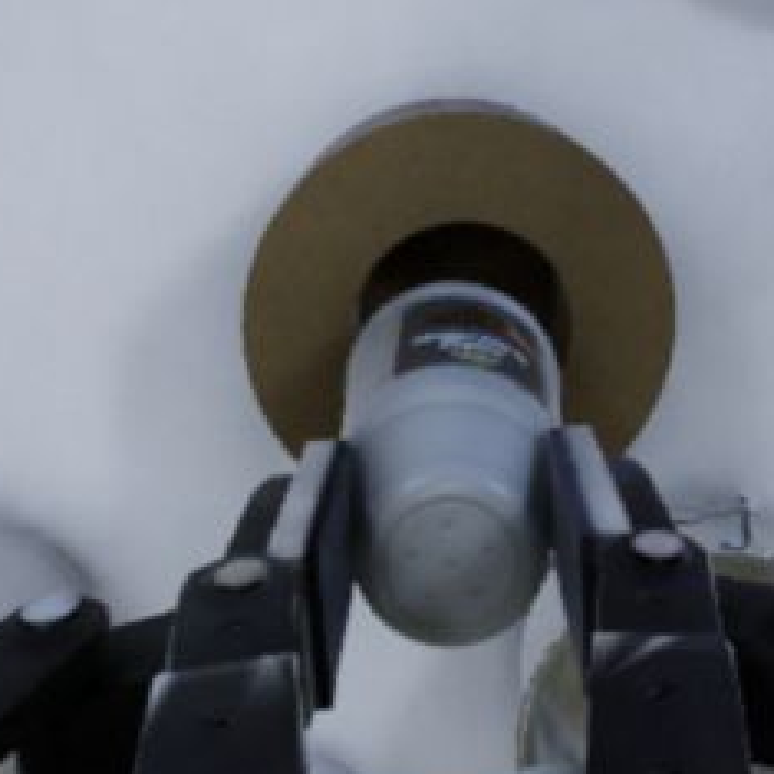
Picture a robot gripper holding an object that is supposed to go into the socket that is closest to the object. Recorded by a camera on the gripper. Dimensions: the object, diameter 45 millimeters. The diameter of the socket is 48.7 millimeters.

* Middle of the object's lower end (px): (452, 382)
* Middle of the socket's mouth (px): (462, 329)
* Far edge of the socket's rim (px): (478, 431)
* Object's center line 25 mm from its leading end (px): (451, 428)
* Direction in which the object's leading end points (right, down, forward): [-0.02, -0.14, 0.99]
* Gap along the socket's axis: 9.5 mm
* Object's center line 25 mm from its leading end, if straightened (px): (458, 431)
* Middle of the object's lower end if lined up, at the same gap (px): (465, 343)
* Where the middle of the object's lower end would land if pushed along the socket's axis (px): (450, 366)
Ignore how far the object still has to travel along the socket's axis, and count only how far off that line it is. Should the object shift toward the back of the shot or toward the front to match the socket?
Toward the front
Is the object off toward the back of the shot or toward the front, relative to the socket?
Toward the back
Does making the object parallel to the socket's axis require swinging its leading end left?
Yes
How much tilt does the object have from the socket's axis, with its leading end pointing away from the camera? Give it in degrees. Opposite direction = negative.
2
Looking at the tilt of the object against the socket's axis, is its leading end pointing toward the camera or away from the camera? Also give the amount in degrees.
2° away
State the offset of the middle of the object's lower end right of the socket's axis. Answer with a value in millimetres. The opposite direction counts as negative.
-3.9
